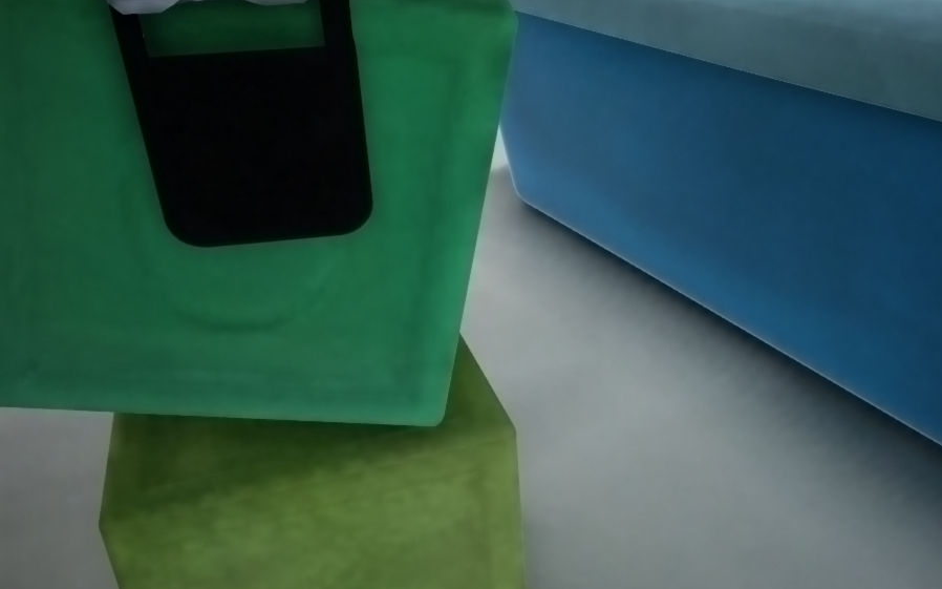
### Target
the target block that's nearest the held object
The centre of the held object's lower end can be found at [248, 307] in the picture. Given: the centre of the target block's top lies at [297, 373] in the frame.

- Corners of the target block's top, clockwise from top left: [121, 330], [430, 275], [519, 426], [93, 524]
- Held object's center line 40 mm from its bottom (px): [257, 37]
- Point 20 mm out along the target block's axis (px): [275, 254]
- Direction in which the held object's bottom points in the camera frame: [-0.19, 0.84, 0.51]
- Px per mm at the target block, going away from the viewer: 3.1

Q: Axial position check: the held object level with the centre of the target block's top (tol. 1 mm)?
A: No
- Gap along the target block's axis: 12.2 mm
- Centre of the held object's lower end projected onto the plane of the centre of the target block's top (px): [263, 378]
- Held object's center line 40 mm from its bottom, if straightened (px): [188, 27]

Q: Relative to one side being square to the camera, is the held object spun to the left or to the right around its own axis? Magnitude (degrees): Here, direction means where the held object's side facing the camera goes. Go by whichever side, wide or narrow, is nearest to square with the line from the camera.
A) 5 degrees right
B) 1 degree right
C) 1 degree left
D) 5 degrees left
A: D

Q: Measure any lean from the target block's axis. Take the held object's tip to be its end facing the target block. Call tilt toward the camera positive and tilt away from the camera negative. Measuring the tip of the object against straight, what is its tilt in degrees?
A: -8°

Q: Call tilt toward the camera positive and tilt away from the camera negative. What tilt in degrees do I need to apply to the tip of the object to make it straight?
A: +8°

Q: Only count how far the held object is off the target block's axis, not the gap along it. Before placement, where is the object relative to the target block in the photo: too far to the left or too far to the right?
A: It's too far to the left.

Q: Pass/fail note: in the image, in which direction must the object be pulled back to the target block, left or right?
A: Right

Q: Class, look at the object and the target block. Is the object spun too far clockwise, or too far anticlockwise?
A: clockwise

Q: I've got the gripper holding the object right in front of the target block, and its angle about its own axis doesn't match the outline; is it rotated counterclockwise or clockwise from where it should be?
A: It's rotated 10° clockwise from where it should be.
